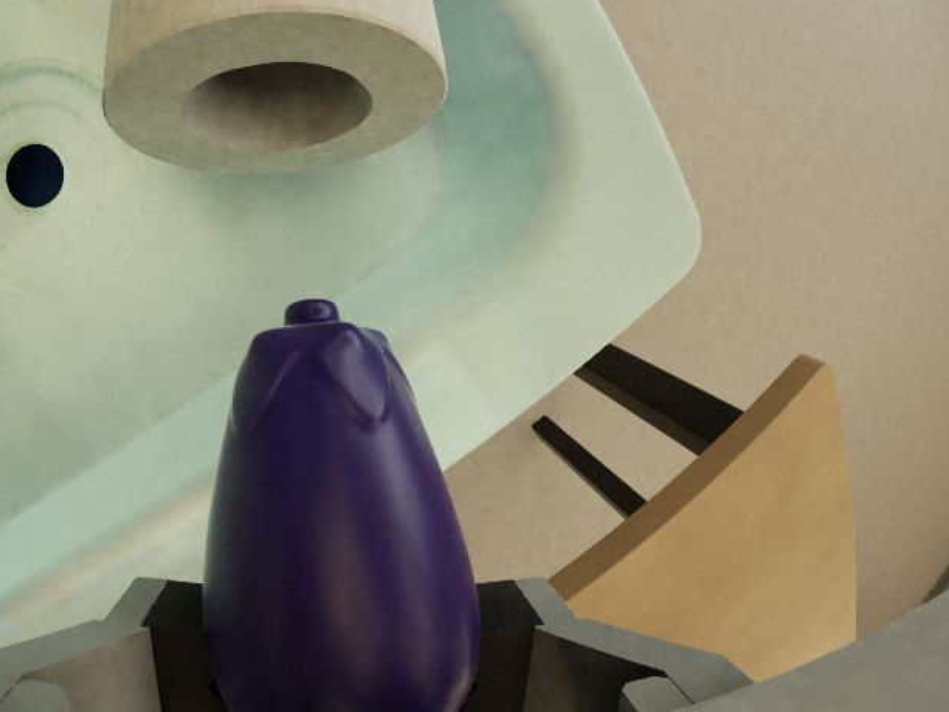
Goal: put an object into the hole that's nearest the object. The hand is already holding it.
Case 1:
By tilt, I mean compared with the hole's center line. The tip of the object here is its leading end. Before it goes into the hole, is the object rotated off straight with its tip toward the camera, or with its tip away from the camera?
It's rotated with its tip away from the camera.

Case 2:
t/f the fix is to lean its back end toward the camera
false

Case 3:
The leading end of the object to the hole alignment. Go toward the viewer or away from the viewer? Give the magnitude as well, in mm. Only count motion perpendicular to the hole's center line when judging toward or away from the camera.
3 mm away

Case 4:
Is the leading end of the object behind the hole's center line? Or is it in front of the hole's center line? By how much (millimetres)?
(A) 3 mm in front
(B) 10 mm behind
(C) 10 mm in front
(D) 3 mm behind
A

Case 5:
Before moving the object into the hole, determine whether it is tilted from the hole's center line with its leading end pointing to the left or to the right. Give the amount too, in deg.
0 deg

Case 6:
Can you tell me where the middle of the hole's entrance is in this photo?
(276, 112)

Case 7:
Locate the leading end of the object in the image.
(310, 300)

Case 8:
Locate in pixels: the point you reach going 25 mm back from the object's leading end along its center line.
(327, 489)

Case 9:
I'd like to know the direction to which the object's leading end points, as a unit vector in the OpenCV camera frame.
[-0.10, -0.96, 0.26]

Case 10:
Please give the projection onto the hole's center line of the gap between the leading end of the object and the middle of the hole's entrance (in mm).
29

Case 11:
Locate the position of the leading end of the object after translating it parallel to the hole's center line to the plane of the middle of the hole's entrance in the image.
(294, 102)

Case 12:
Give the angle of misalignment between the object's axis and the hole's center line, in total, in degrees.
3
